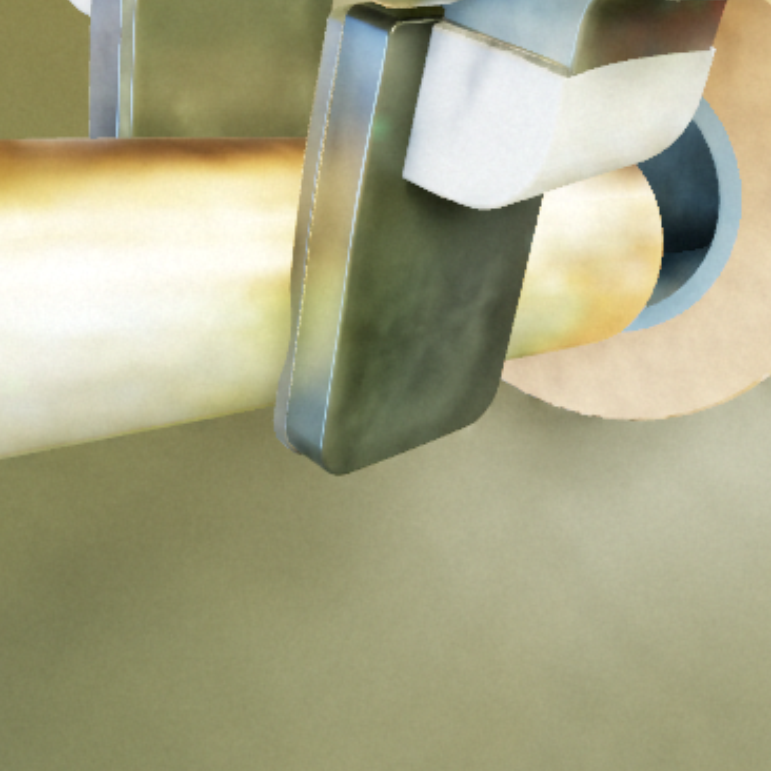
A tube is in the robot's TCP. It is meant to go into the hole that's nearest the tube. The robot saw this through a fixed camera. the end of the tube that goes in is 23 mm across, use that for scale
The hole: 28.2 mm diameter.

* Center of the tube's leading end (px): [572, 241]
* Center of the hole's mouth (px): [593, 194]
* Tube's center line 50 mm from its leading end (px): [213, 278]
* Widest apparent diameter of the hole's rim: 255 px
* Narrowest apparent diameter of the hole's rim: 232 px
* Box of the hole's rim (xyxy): [479, 65, 718, 314]
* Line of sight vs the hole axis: 28 deg
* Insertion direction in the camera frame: [0.51, -0.43, 0.74]
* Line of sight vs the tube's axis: 37 deg
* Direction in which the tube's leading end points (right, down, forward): [0.71, -0.17, 0.68]
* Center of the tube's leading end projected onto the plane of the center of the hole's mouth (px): [586, 230]
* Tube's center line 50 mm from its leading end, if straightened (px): [332, 437]
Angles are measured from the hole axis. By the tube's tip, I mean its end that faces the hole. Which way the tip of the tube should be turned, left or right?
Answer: It should be turned to the left.
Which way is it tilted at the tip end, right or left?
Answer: right
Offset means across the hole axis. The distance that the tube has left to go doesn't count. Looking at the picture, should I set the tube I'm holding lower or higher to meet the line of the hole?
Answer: higher
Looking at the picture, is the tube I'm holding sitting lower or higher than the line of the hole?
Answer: lower
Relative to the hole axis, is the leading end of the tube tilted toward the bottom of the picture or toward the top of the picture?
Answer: Down
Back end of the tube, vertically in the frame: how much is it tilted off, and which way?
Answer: 12°, up
